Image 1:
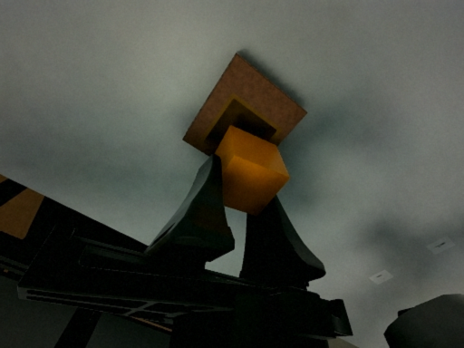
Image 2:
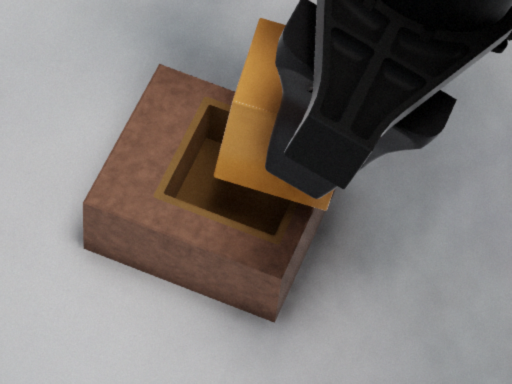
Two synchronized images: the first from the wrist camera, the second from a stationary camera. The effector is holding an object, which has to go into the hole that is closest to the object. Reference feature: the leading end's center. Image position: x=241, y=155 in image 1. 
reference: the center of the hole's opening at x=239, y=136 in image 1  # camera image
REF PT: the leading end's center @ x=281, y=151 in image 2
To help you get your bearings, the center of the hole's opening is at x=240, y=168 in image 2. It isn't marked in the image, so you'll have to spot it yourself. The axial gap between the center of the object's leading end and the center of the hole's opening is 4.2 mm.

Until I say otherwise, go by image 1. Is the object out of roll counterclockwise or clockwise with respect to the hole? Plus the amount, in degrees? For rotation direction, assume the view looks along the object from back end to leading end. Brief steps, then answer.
Across its leading end, its midline runs from x=218, y=146 to x=262, y=164
Matched to the hole, that would run from x=220, y=143 to x=260, y=166
So it's rolled about 8° counterclockwise
Final answer: 8° counterclockwise
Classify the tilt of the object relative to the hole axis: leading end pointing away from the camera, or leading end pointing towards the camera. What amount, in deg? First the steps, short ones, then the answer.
If it were straight, the object would be seen about 26° from end-on
It's seen about 34° from end-on
Its back end leans 34 - 26 = 8° away from the camera, so its leading end points towards the camera
Final answer: 8° towards
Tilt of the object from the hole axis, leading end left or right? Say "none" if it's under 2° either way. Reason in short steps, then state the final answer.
Leading end at x=241, y=155
30 mm back along its center line: x=245, y=180
If it were straight, that would be at x=242, y=175
The difference has a component of 2.3 px right
At about 1.48 px/mm, that's 2.3 / 1.48 = 1.6 mm
Its back end leans asin(1.6 / 30) = 3° that way, so its leading end points left
Final answer: left
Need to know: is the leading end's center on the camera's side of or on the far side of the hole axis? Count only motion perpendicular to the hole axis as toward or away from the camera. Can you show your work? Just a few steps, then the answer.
Image 1: leading end at x=241, y=155, hole at x=239, y=136
Image 2: leading end at x=281, y=151, hole at x=240, y=168
Let g be the gap along the axis, d the offset away from image 1's camera, and s the offset to the right in image 1
s ≈ 0.0 mm
In image 1 it looks 15.1 mm out along the axis: 0.36 g + 0.93 d = 15.1
In image 2 it looks 7.4 mm out along the axis: 0.56 g + 0.34 d + 0.76 s = 7.4
Solving: g = 4.4 mm, d = 14.5 mm
Final answer: far side
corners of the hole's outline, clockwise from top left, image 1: x=233, y=97, x=277, y=130, x=244, y=168, x=203, y=141
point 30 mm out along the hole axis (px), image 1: x=241, y=152
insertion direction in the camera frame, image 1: [0.00, -0.52, 0.86]
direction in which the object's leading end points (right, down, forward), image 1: [-0.06, -0.62, 0.78]
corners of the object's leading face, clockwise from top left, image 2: x=239, y=93, x=349, y=126, x=326, y=212, x=211, y=177
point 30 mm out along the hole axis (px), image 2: x=246, y=118
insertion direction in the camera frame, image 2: [-0.07, 0.54, 0.84]
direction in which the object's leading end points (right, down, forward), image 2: [-0.18, 0.61, 0.77]
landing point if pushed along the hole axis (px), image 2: x=280, y=158
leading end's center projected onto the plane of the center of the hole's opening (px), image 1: x=241, y=153
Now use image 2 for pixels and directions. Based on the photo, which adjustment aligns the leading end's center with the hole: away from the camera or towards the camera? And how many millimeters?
6.3 mm towards
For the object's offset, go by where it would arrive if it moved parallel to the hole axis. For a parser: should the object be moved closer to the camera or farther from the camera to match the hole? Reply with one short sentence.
It should be moved closer to the camera.
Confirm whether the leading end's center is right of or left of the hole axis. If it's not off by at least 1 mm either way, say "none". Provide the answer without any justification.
right
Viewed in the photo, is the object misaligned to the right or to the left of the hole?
Right
